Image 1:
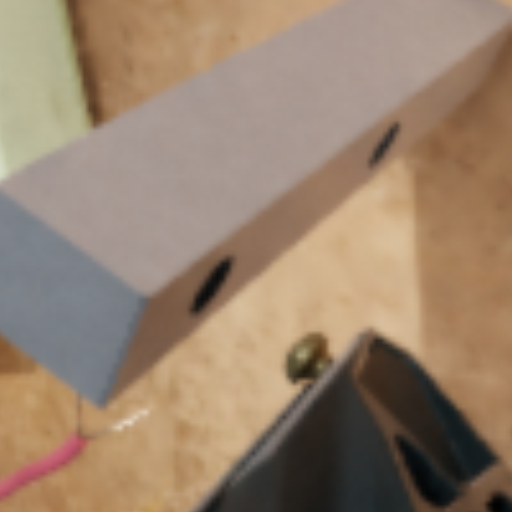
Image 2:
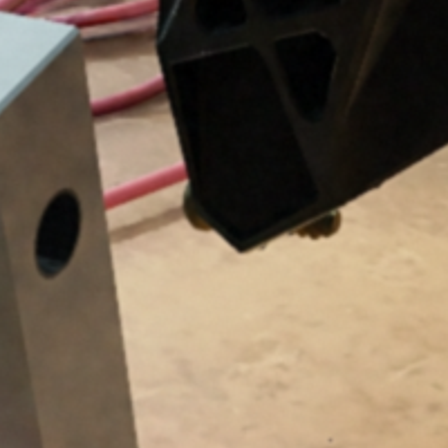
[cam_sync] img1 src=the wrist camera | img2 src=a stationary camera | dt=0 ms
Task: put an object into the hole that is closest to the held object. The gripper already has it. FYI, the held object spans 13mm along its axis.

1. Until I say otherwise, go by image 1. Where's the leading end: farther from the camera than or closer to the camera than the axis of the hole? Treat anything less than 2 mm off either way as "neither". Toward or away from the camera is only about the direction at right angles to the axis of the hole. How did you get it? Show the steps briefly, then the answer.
Image 1: leading end at [293, 348], hole at [211, 286]
Image 2: leading end at [190, 195], hole at [58, 233]
Let g be the gap along the axis, d the offset away from image 1's camera, and s the offset downward in image 1
s ≈ 0.4 mm
In image 1 it looks 10.1 mm out along the axis: 0.97 g + 0.23 d = 10.1
In image 2 it looks -5.9 mm across the axis (down is positive): 1.0 d + 0.05 s = -5.9
Solving: g = 11.8 mm, d = -5.9 mm
Answer: Closer
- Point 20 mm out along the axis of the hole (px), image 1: [368, 394]
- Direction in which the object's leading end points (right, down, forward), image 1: [-0.80, -0.56, 0.20]
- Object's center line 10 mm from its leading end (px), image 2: [298, 216]
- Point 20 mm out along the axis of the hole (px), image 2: [265, 285]
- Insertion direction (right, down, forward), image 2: [-0.83, -0.20, 0.52]
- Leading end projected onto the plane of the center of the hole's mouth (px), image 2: [70, 167]
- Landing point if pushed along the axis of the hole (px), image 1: [198, 281]
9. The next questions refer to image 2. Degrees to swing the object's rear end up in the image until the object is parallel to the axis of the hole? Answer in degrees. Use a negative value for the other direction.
-2
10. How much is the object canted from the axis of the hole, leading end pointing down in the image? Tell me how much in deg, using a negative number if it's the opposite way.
2
